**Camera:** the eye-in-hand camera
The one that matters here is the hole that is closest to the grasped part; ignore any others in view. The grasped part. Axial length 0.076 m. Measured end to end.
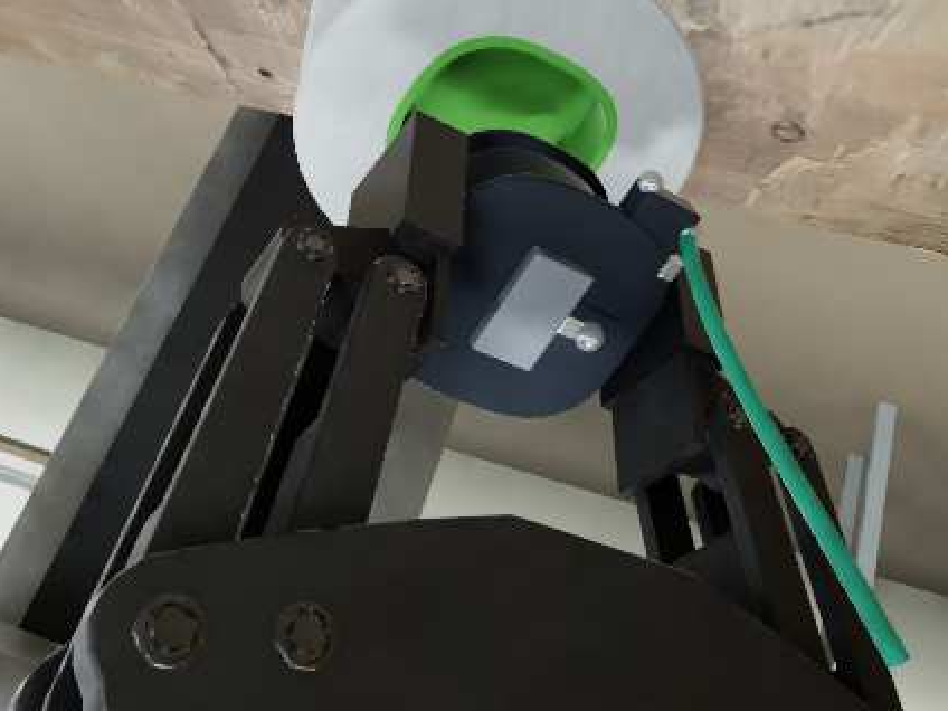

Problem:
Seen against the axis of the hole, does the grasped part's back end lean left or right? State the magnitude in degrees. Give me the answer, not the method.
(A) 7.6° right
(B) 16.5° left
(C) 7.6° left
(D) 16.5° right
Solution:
A
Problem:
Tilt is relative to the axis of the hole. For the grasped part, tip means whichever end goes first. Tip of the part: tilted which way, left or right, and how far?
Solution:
7.6° to the left
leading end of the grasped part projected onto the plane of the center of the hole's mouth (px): (491,147)
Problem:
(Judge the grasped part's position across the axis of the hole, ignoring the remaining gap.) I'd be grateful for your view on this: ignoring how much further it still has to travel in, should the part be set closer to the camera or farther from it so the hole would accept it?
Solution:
closer
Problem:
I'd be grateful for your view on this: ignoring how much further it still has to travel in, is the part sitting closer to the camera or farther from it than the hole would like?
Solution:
farther
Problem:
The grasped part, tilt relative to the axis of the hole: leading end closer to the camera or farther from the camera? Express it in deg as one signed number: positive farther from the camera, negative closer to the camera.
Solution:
+9.6
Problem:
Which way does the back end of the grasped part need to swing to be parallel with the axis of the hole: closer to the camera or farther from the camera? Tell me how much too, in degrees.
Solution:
farther, 9.6°
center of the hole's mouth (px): (501,138)
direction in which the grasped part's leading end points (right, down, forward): [-0.18, -0.44, 0.88]
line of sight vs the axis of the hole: 35.0°
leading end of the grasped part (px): (500,228)
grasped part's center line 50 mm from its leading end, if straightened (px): (532,514)
